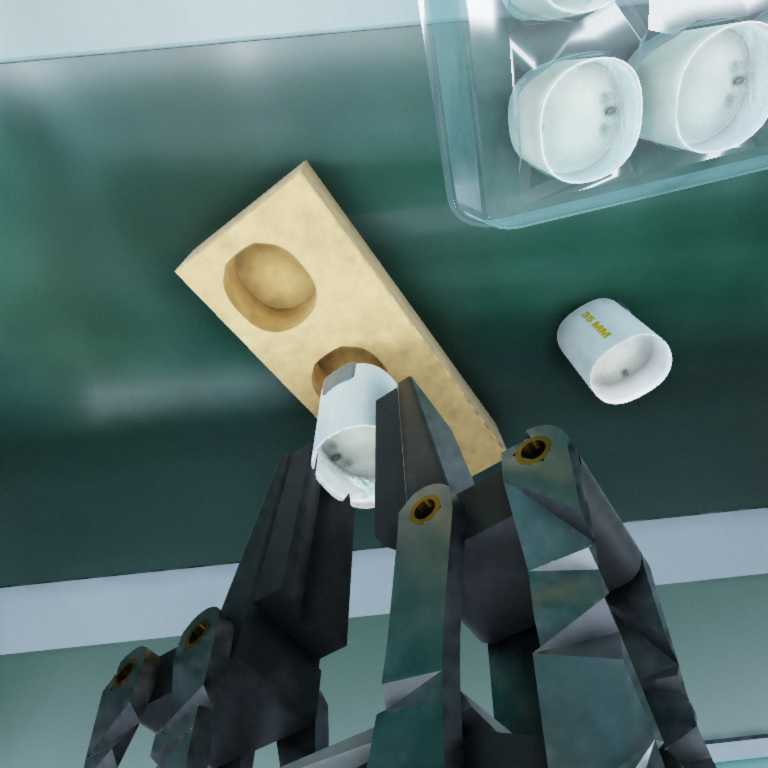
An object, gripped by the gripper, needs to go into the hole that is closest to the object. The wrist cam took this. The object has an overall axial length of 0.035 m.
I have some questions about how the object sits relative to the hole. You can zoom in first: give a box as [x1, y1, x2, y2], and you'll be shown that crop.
[260, 270, 500, 510]
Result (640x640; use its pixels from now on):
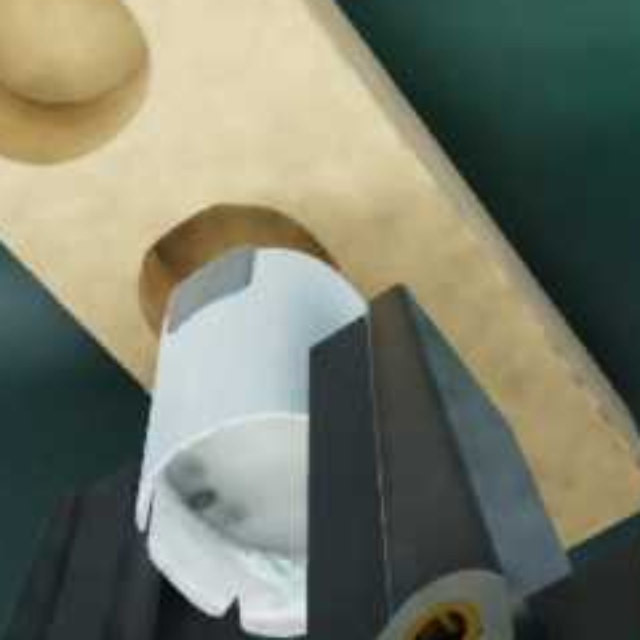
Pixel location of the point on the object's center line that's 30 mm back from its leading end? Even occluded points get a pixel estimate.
(277,496)
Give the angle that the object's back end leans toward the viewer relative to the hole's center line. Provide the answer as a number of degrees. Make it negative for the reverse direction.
1
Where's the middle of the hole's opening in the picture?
(245,300)
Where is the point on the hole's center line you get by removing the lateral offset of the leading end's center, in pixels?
(246,389)
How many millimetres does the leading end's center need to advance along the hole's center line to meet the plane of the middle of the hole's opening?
22.0 mm
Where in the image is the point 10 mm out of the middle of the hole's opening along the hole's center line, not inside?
(245,338)
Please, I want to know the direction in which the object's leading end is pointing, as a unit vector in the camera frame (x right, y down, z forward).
[-0.05, -0.52, 0.86]
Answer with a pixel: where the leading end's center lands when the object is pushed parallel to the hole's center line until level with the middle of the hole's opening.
(270,258)
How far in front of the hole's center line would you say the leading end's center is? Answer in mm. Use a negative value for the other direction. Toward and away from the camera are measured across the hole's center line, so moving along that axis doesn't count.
6.8
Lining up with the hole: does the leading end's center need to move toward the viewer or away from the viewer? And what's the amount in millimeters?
away, 6.8 mm
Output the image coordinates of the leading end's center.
(275,344)
